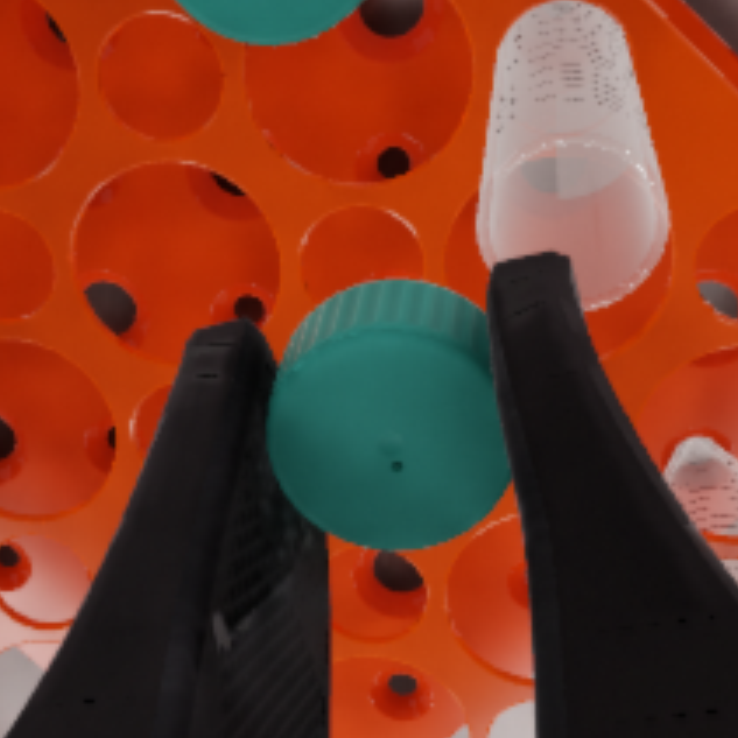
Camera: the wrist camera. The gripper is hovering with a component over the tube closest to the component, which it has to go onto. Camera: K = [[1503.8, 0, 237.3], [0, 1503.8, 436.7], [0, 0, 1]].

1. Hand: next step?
Move the component 13.8 mm to the right and 13.3 mm toward the viewer. Then slide it straight on.
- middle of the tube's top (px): [571, 224]
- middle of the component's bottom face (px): [398, 391]
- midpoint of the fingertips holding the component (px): [395, 350]
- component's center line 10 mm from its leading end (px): [390, 442]
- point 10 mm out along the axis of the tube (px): [574, 261]
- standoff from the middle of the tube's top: 9.4 mm
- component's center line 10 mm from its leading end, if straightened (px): [388, 440]
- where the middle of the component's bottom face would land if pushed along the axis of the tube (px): [406, 351]
